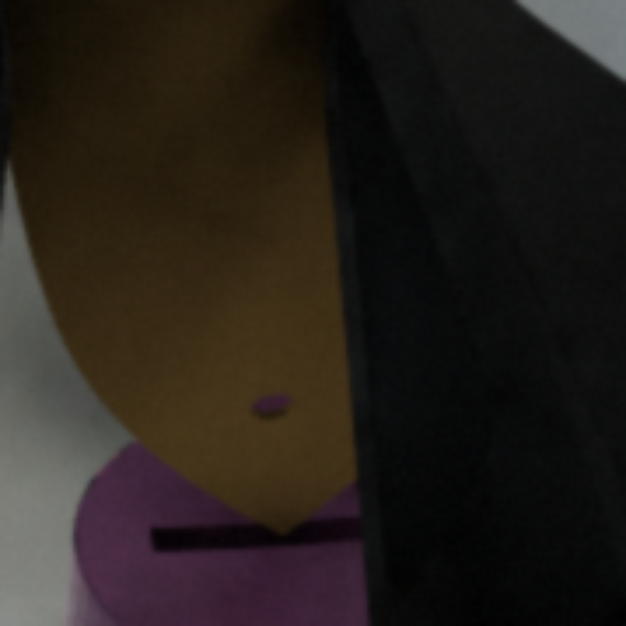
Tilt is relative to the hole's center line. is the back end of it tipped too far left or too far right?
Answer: left
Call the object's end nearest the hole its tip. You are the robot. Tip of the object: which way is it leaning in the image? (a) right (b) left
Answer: a
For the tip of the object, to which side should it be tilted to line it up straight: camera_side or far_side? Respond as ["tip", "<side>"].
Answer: ["tip", "camera_side"]
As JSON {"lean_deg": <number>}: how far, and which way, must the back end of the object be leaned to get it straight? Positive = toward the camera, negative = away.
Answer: {"lean_deg": -11}
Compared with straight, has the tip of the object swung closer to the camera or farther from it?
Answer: farther
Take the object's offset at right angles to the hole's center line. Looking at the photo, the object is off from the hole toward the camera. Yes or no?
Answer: Yes
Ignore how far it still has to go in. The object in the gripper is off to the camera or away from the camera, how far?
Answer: To the camera, 2.9 mm.
